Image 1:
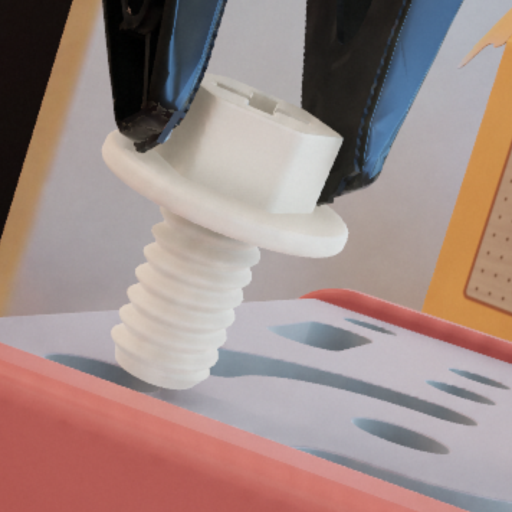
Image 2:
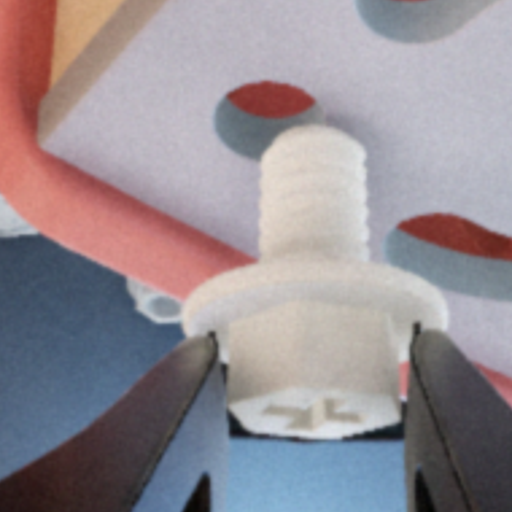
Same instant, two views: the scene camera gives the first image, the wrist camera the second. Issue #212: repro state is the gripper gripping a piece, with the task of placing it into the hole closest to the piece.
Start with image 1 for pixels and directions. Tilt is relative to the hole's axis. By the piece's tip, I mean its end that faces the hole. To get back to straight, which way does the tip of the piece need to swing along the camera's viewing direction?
Toward the camera

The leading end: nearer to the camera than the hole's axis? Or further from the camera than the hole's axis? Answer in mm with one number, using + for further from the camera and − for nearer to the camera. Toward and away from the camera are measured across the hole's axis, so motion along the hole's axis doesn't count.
0

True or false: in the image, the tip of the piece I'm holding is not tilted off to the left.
False

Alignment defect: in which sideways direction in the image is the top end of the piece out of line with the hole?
Right

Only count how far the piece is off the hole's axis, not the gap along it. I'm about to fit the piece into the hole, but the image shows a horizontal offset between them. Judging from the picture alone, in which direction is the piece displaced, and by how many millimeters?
Right, 7 mm.

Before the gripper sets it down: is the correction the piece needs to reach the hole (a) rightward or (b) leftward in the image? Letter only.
b

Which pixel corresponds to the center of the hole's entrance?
(102, 372)

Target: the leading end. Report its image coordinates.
(157, 367)

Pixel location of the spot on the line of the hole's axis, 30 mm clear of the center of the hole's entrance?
(169, 156)

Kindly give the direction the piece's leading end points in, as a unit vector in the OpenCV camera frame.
[-0.40, 0.89, 0.24]

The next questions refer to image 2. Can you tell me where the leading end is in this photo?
(316, 146)

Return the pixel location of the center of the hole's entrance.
(269, 123)

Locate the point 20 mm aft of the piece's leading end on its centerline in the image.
(317, 278)

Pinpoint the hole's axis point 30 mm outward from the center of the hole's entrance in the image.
(260, 299)

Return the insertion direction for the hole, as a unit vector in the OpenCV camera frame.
[0.01, -0.62, 0.79]

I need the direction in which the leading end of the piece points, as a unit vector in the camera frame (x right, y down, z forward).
[-0.01, -0.77, 0.64]

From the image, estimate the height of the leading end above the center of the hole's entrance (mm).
3

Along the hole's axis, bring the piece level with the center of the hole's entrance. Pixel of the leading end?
(316, 133)

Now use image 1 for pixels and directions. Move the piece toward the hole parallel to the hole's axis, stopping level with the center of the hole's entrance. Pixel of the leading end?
(151, 386)

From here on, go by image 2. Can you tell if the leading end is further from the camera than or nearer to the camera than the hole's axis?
Further

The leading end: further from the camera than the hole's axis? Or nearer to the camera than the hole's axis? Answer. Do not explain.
Further
